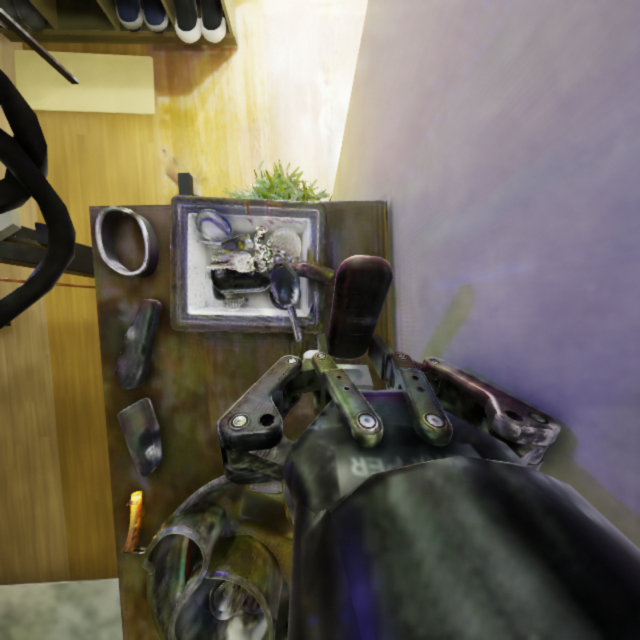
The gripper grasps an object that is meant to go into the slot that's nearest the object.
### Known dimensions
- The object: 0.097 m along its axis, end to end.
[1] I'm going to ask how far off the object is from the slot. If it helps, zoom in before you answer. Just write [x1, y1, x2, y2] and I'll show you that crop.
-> [230, 210, 450, 430]
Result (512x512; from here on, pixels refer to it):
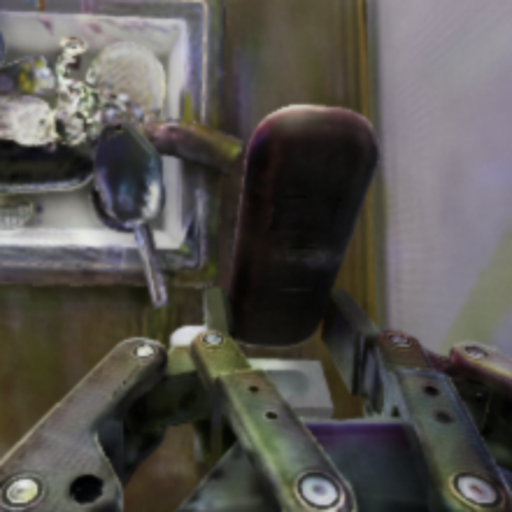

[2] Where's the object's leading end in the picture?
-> (267, 339)

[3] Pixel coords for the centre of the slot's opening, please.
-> (266, 382)

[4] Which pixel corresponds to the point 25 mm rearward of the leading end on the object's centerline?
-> (277, 297)

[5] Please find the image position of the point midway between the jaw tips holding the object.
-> (273, 312)

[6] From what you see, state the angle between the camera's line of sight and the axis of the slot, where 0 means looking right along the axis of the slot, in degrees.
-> 41

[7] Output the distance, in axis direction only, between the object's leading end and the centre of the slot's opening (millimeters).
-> 28.5

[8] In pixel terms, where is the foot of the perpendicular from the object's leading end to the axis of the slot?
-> (275, 335)

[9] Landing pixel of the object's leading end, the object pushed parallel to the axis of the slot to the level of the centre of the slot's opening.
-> (259, 386)

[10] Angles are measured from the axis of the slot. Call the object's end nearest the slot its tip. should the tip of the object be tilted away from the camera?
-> no

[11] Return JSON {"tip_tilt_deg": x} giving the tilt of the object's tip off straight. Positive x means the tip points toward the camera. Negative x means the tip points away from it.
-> {"tip_tilt_deg": -8}

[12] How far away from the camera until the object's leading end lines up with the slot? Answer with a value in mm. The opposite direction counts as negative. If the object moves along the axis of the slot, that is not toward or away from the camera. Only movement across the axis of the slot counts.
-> 3.3

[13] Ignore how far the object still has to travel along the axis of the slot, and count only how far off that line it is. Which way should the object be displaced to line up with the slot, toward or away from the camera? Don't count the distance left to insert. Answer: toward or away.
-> away

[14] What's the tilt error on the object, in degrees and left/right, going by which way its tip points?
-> 2° left

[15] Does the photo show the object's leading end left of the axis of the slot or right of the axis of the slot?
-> left

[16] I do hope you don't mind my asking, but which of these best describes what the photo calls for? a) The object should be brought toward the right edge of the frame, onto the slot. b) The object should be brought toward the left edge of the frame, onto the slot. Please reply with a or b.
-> a
